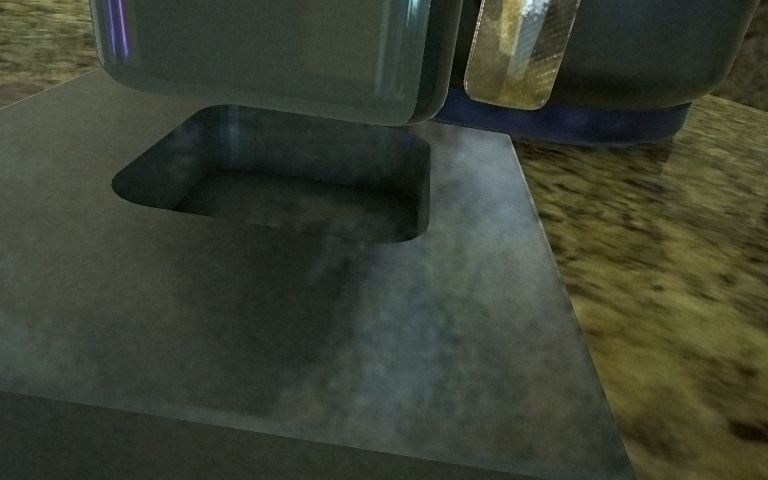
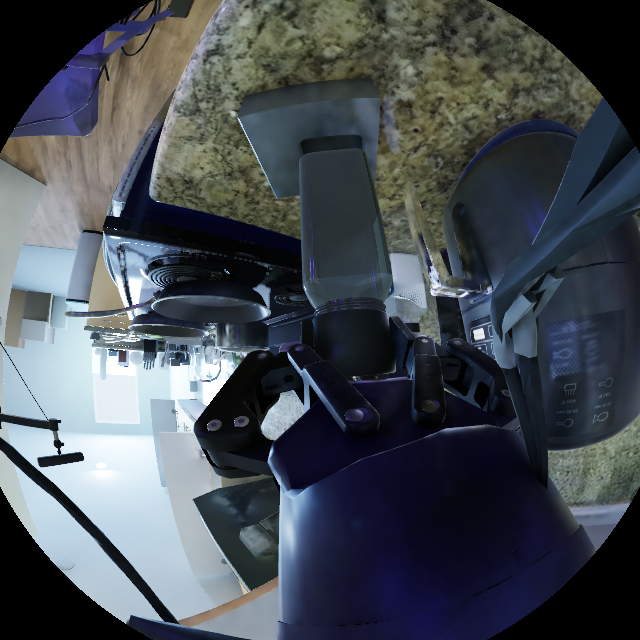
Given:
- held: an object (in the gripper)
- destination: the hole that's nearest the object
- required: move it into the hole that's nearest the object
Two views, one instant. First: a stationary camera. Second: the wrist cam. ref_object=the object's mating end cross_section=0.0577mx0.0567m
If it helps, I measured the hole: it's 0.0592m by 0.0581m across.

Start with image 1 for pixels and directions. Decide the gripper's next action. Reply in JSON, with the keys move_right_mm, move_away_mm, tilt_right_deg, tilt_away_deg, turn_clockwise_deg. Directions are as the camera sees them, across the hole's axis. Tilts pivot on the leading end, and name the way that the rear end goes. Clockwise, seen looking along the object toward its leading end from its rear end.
{"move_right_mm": -0.1, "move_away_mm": 0.0, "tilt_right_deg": 1, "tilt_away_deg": -2, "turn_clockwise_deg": -1}
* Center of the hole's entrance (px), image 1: [297, 158]
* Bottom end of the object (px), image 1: [302, 80]
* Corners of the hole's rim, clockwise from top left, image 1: [86, 196], [213, 99], [430, 134], [429, 252]
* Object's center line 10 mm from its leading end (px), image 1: [304, 26]
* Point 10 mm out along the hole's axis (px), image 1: [299, 113]
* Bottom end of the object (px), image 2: [334, 171]
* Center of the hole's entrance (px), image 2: [333, 158]
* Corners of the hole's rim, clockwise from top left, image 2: [295, 140], [365, 133], [364, 176], [307, 181]
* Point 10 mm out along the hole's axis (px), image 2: [334, 165]
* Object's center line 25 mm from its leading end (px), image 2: [337, 190]
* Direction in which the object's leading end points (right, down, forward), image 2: [-0.06, -0.98, 0.21]
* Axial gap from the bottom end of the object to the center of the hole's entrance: 16.9 mm
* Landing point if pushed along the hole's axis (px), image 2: [333, 159]
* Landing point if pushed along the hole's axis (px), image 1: [297, 158]
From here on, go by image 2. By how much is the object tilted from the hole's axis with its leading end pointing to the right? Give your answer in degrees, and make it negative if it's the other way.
-1.8
